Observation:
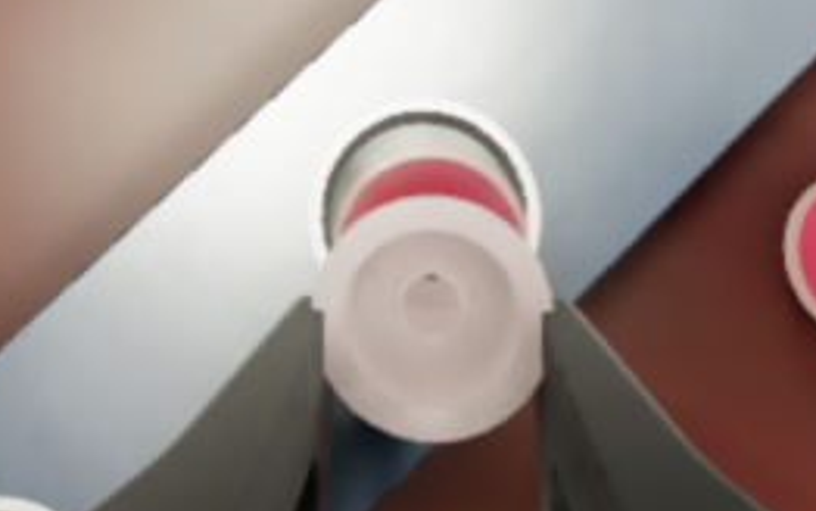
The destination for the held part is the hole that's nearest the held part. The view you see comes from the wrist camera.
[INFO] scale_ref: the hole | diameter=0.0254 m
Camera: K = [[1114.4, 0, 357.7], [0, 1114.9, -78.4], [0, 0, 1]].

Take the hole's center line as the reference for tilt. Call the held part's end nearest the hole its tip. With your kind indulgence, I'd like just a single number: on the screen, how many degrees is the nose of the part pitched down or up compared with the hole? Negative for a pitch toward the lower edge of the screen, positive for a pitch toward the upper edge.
+16°
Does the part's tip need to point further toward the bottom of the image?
Yes
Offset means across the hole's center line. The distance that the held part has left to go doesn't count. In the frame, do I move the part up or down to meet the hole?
up
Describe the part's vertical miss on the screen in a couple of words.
Too far down
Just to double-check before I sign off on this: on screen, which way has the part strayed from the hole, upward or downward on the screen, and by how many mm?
Downward, 3.0 mm
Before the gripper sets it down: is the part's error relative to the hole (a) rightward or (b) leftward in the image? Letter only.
a
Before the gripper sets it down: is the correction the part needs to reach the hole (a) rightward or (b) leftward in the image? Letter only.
b
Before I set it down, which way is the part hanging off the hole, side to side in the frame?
Right
